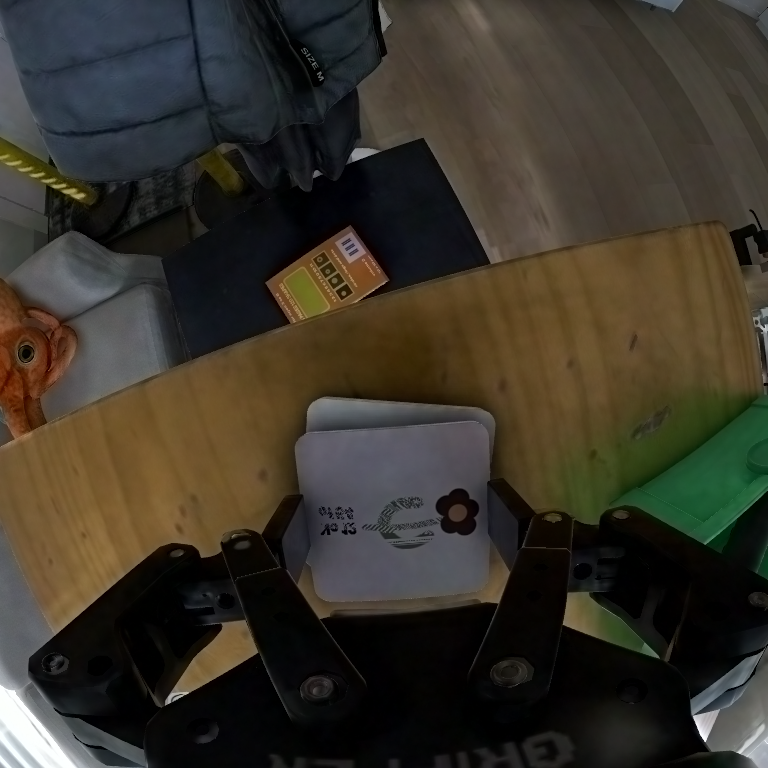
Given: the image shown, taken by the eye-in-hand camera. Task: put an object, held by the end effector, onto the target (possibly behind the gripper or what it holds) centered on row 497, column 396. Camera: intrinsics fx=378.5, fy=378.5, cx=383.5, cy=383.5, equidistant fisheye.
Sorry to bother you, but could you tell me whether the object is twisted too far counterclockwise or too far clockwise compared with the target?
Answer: Counterclockwise
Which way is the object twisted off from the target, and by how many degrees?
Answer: Counterclockwise, 9.1°
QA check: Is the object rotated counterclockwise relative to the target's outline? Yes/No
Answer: Yes
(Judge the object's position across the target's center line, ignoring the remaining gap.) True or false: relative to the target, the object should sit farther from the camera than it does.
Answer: False
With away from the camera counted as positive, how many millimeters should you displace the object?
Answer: -8 mm
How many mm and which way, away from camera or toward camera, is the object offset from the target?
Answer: 8 mm away from the camera.
